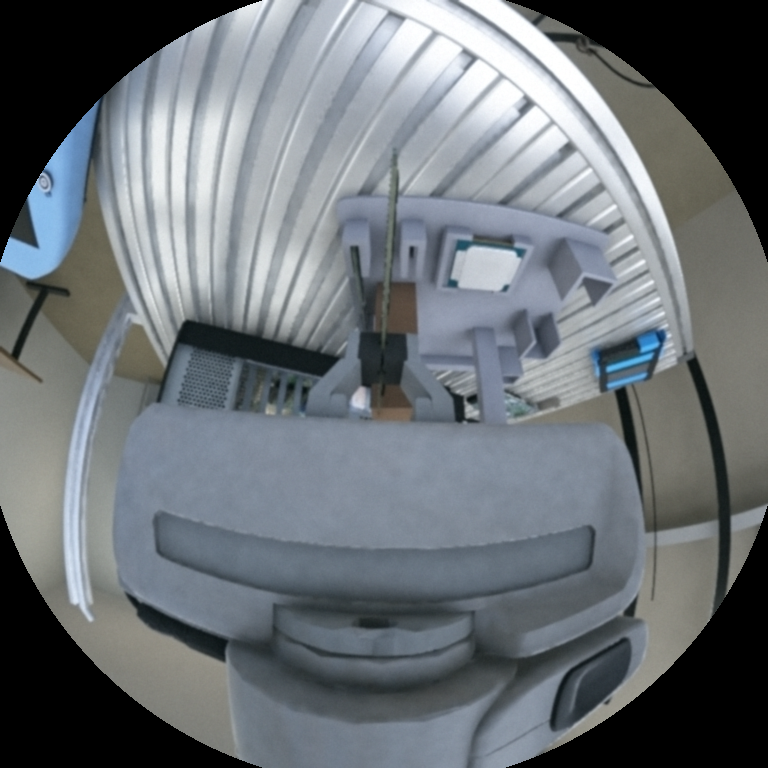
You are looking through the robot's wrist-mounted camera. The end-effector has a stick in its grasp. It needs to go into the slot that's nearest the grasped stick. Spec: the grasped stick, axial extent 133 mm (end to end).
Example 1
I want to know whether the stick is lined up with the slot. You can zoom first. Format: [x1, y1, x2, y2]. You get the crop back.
[230, 240, 470, 480]
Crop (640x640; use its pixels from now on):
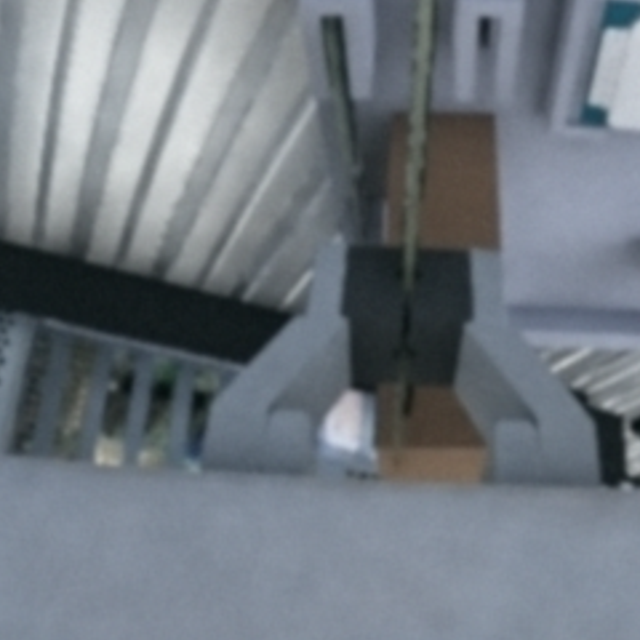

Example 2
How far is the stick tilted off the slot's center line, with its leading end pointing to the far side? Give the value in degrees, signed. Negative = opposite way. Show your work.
If it were straight, the stick would be seen about 21° from end-on
It's seen about 30° from end-on
Its rear end leans 30 - 21 = 9° to the far side, so its leading end points to the near side
Final answer: -9

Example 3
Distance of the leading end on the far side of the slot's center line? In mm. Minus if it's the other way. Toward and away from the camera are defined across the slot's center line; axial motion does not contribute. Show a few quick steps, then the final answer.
Leading end at (398, 405), slot at (408, 356)
Gap along the axis ≈ 9.8 mm
Pushed straight in, it lands at (399, 420)
Its miss has a component of 62.5 px to the near side
Scale that way ≈ 3.7 px/mm
Offset = 62.5 / 3.7 = 16.9 mm
Final answer: -16.9

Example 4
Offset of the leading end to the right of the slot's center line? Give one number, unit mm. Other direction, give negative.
-3.2

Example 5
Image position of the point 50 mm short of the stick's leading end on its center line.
(407, 265)

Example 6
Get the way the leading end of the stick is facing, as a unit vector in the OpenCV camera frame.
[-0.04, 0.52, 0.85]

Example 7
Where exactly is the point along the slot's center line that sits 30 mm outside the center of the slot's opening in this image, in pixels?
(406, 299)

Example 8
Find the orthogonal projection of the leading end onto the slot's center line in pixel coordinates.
(407, 340)
